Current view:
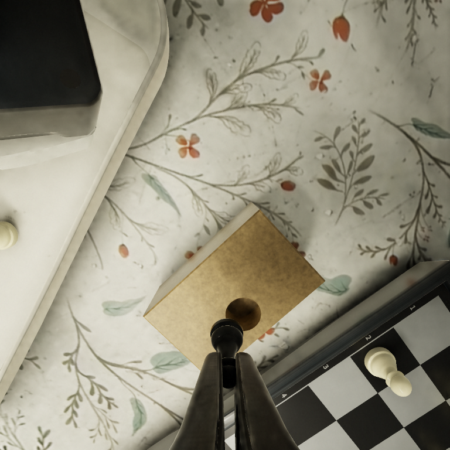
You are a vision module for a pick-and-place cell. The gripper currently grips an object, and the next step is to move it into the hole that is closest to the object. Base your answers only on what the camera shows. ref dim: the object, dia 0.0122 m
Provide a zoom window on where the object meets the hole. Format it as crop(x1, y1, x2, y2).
crop(150, 260, 310, 420)
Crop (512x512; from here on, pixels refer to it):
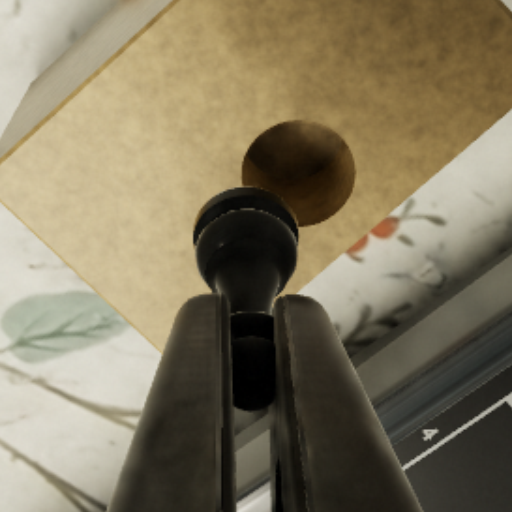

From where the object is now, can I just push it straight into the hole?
No. Swing the object's tail end 10 deg nearer to the camera, pivoting on its leading end. Shift the object 7 mm to the right and 5 mm further from the camera. Then slide it straight in.
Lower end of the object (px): (245, 227)
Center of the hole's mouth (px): (298, 174)
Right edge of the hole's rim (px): (355, 168)
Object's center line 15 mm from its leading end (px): (249, 327)
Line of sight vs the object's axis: 40 deg
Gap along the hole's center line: 22 mm
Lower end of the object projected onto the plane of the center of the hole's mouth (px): (242, 143)
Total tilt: 10 deg
